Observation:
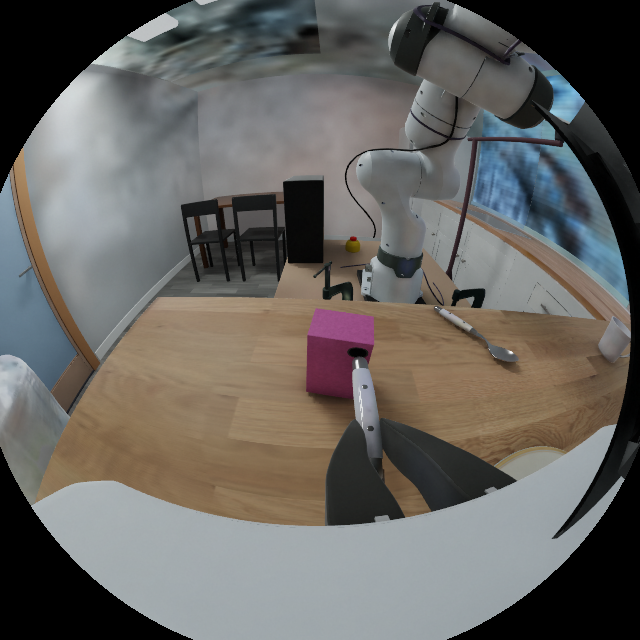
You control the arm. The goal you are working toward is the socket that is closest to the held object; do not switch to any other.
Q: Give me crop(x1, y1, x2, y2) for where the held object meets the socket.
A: crop(310, 320, 420, 430)
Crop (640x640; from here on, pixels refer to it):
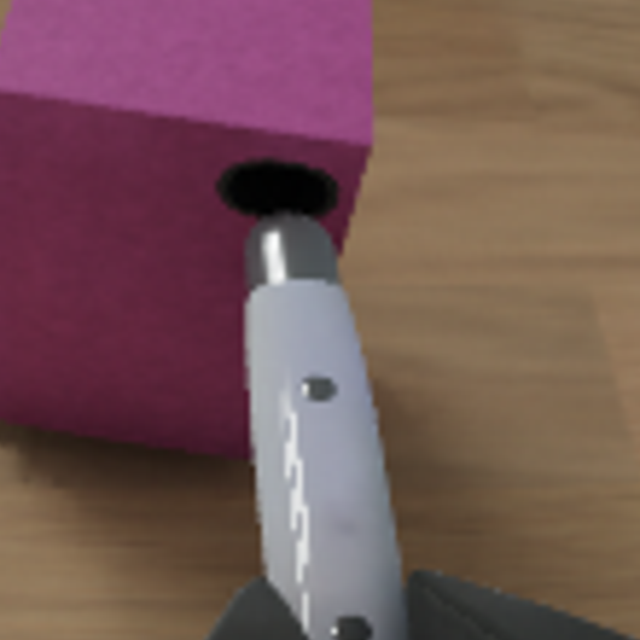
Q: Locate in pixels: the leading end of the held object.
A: (284, 219)
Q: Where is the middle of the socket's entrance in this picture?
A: (278, 191)
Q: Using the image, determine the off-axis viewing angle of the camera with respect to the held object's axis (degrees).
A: 46.2
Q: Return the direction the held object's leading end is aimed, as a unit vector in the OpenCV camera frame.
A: [0.01, -0.59, 0.81]
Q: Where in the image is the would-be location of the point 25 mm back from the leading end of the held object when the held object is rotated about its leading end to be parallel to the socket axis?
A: (274, 362)
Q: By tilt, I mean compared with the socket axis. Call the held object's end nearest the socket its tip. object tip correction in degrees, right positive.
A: 8.9
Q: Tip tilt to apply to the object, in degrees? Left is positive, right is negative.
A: -8.9°
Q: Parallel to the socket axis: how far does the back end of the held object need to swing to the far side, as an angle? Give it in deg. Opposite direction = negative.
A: 0.8
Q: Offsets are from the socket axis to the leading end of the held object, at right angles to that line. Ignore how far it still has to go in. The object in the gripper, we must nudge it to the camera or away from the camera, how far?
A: Away from the camera, 5 mm.
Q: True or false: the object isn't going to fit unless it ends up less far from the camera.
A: False
